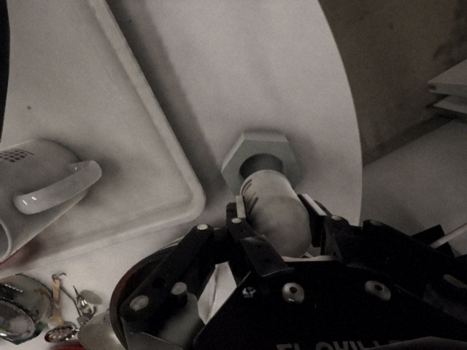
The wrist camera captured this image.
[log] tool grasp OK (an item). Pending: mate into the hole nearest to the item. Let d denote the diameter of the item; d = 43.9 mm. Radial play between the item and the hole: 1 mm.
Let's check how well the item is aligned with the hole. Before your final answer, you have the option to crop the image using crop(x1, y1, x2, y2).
crop(180, 120, 340, 280)
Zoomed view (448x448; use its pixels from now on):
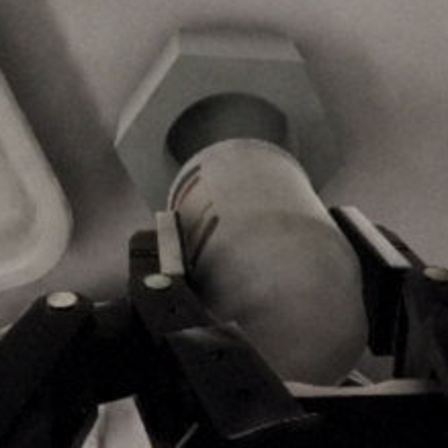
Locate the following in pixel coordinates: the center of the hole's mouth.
x=230, y=156
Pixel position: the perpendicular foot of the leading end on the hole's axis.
x=236, y=194
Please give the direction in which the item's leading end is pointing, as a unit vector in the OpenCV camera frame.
[-0.03, -0.30, 0.95]
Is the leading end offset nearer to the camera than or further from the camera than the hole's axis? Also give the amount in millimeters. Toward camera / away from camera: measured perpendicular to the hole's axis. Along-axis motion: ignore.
further, 4.3 mm
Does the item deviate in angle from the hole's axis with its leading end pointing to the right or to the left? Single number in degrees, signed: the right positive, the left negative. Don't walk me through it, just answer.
-6
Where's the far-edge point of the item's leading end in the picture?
x=251, y=269
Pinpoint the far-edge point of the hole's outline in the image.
x=239, y=213
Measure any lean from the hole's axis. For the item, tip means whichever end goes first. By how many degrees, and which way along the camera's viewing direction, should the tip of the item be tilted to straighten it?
7° toward the camera
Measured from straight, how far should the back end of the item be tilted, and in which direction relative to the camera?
7°, away from the camera
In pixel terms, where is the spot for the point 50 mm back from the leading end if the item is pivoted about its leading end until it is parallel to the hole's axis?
x=258, y=317
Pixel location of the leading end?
x=239, y=206
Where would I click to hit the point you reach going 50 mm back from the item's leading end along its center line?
x=276, y=291
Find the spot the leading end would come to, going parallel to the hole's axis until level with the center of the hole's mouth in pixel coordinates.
x=232, y=167
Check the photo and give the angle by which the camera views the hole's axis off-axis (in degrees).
26 degrees
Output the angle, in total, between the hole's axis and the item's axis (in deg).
9 degrees
